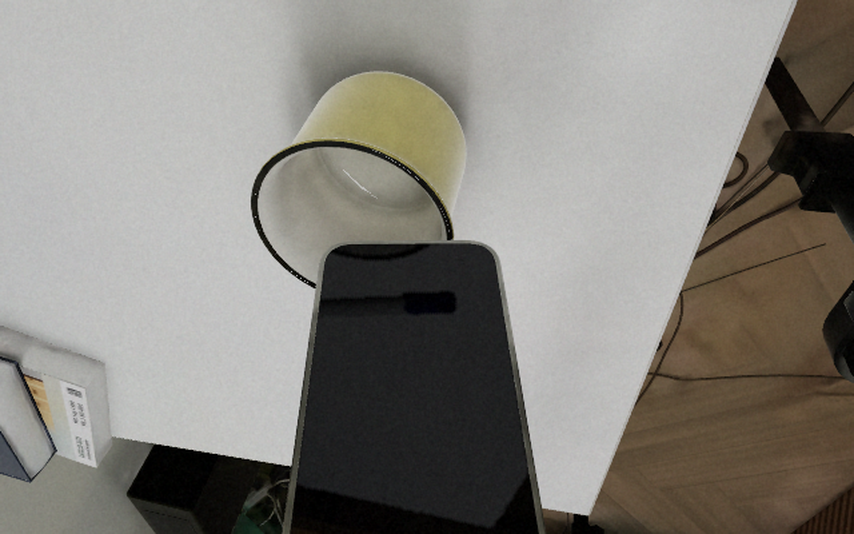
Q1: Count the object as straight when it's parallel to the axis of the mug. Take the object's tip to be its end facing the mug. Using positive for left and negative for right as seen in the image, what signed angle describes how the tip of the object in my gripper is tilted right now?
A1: 12.8°
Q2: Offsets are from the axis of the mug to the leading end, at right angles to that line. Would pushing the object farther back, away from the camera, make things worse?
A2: No
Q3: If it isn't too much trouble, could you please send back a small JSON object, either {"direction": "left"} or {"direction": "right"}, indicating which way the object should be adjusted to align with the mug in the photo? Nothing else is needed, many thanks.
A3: {"direction": "left"}
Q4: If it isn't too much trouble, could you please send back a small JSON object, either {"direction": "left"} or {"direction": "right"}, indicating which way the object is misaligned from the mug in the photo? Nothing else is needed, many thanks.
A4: {"direction": "right"}
